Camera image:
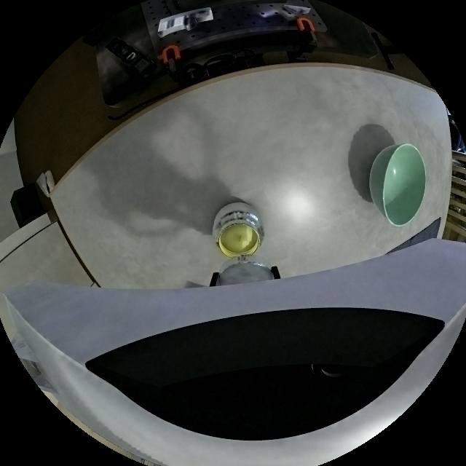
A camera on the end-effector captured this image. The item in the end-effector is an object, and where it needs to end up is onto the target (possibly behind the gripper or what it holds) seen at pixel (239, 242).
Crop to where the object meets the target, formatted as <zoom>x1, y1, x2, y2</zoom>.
<zoom>190, 210, 290, 310</zoom>
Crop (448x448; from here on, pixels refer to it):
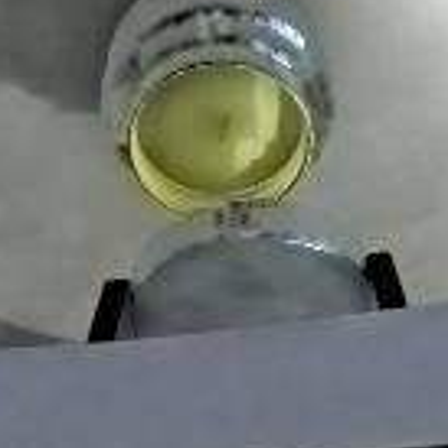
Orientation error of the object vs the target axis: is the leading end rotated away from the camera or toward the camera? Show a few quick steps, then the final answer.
If it were straight, the object would be seen about 40° from end-on
It's seen about 51° from end-on
Its tail end leans 51 - 40 = 11° away from the camera, so its leading end points toward the camera
Answer: Toward
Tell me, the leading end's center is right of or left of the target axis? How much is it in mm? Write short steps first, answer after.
Leading end at (251, 281), target at (220, 146)
Gap along the axis ≈ 47.7 mm
Pushed straight on, it lands at (243, 186)
Its miss has a component of 20.3 px right
Scale that way ≈ 3.18 px/mm
Offset = 20.3 / 3.18 = 6.4 mm
Answer: 6.4 mm right
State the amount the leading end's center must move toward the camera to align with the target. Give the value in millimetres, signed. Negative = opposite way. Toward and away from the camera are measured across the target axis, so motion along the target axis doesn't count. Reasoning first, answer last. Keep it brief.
Leading end at (251, 281), target at (220, 146)
Gap along the axis ≈ 47.7 mm
Pushed straight on, it lands at (243, 186)
Its miss has a component of 41.5 px away from the camera
Scale that way ≈ 2.71 px/mm
Offset = 41.5 / 2.71 = 15.3 mm
Answer: 15.3
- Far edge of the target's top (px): (225, 222)
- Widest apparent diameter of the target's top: 184 px
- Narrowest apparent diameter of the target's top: 160 px
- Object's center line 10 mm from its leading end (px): (252, 310)
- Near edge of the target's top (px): (214, 60)
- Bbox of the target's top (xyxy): [127, 62, 311, 222]
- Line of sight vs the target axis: 29°
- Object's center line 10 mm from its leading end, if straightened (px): (253, 305)
